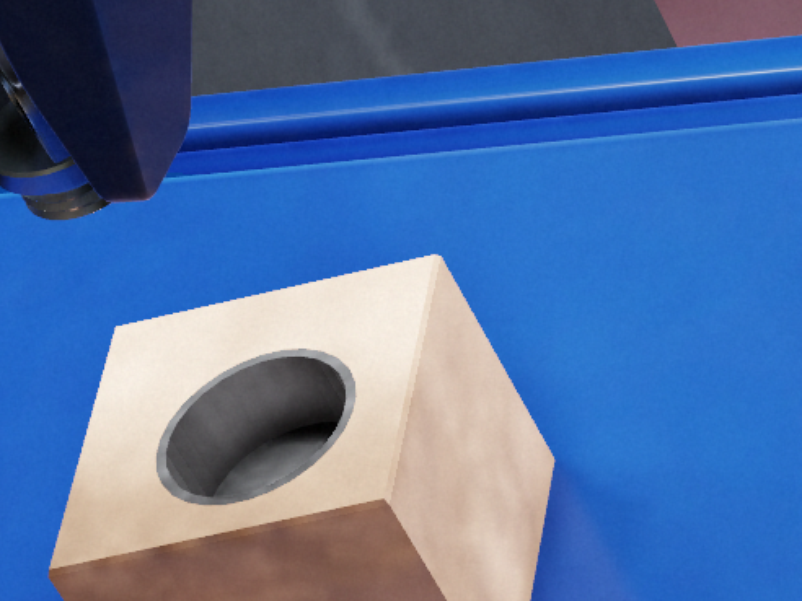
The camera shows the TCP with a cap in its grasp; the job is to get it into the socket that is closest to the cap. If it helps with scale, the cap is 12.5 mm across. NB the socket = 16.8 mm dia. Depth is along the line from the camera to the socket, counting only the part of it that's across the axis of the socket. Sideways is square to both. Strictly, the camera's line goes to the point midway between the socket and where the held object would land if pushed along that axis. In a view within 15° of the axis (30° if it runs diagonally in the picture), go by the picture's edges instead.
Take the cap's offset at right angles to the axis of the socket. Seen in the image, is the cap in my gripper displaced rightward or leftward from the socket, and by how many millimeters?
Leftward, 1.3 mm

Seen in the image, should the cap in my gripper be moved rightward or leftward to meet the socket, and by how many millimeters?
Rightward, 1.3 mm

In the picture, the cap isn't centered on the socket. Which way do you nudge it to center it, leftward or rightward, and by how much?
Rightward, 1.3 mm

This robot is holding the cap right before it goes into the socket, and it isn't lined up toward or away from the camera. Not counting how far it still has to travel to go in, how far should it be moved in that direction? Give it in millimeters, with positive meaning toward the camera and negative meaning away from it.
-1.4 mm

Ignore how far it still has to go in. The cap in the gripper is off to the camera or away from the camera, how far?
To the camera, 1.4 mm.

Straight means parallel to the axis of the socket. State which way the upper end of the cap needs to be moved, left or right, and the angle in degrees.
Left, 2.8 degrees

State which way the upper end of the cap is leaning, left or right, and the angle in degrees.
Right, 2.8 degrees

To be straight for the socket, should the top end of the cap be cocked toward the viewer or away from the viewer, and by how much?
Away from the viewer, 1.8°
